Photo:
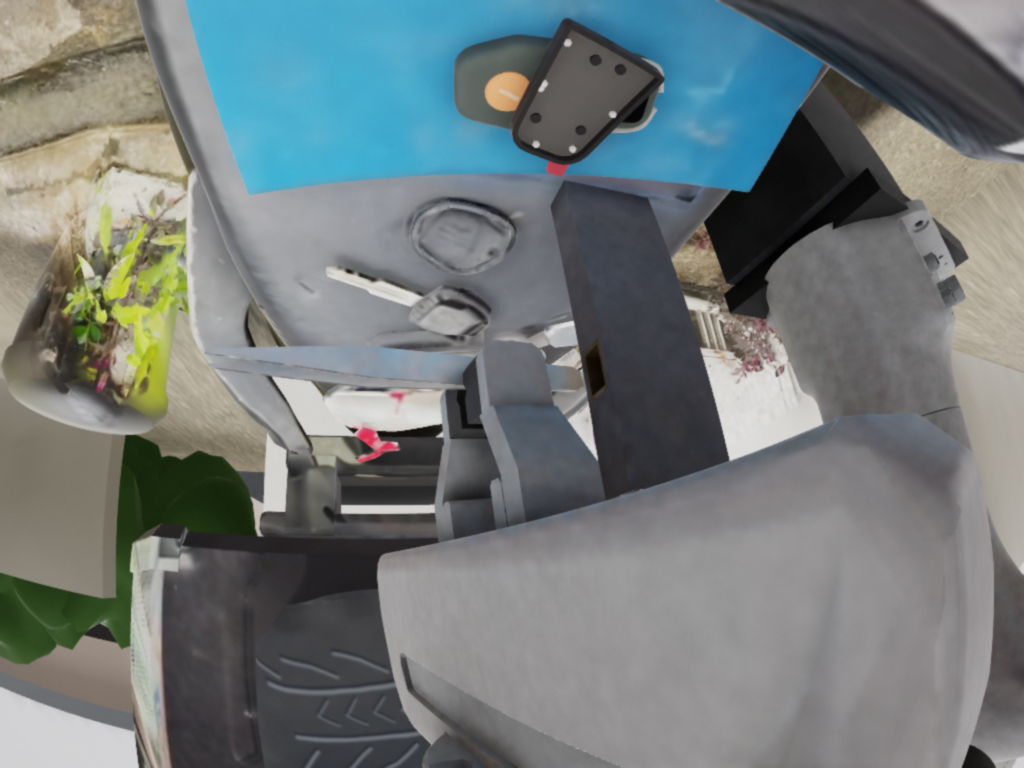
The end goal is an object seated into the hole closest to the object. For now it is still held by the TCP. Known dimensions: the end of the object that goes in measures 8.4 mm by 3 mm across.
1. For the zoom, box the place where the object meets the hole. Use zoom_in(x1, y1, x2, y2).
zoom_in(520, 320, 650, 450)
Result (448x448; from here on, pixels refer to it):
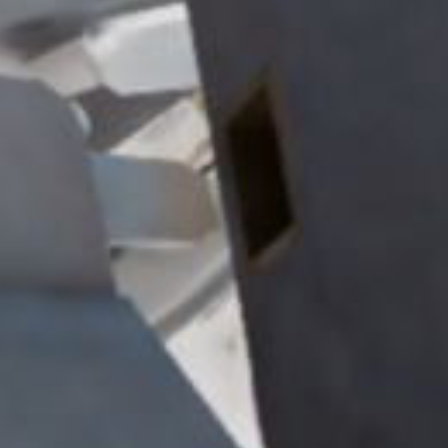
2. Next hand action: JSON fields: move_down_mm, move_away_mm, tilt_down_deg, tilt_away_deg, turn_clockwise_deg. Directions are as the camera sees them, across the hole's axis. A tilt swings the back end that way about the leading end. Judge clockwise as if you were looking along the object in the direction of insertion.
{"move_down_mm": -3.3, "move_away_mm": -5.0, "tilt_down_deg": 1, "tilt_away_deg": 10, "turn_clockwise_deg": -2}
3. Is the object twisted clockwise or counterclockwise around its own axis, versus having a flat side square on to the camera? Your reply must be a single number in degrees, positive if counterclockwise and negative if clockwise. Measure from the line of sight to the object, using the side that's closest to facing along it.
25.0
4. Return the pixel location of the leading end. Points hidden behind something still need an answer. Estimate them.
(208, 206)
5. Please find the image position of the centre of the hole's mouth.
(258, 172)
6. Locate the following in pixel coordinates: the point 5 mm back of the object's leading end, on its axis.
(164, 203)
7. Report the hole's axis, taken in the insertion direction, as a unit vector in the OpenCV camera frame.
[0.95, 0.04, 0.31]
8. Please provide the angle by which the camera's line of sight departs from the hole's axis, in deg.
61.8 degrees
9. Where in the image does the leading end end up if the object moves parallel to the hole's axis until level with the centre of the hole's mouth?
(231, 207)
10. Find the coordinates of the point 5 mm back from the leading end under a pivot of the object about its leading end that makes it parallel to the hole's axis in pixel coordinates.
(159, 204)
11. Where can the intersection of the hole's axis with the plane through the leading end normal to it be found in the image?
(235, 171)
